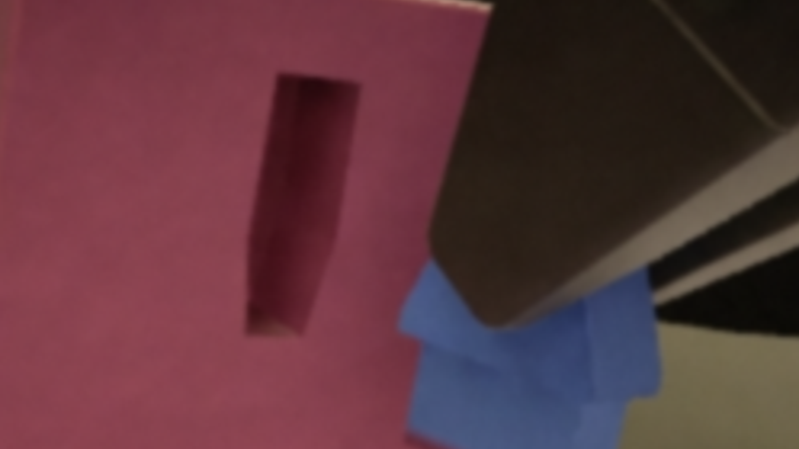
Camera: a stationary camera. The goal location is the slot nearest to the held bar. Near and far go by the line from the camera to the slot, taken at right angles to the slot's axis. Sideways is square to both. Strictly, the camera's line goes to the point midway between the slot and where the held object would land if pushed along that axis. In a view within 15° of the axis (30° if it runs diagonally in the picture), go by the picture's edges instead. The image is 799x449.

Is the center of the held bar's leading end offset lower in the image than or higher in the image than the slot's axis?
lower
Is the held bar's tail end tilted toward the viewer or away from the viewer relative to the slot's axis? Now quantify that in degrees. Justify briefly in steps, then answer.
If it were straight, the held bar would be seen about 37° from end-on
It's seen about 51° from end-on
Its tail end leans 51 - 37 = 14° away from the viewer, so its leading end points toward the viewer
Answer: away, 14°
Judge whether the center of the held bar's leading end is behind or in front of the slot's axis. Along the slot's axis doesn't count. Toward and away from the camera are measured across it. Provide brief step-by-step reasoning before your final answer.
Leading end at [437, 298], slot at [297, 210]
Gap along the axis ≈ 22.4 mm
Pushed straight in, it lands at [320, 236]
Its miss has a component of 32.6 px away from the viewer
Scale that way ≈ 8.38 px/mm
Offset = 32.6 / 8.38 = 3.9 mm
Answer: behind
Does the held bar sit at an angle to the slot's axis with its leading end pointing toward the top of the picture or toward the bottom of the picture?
down
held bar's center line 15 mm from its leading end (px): [568, 345]
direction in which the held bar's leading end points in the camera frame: [-0.66, -0.28, 0.70]
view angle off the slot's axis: 31°
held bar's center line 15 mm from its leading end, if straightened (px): [534, 350]
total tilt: 15°
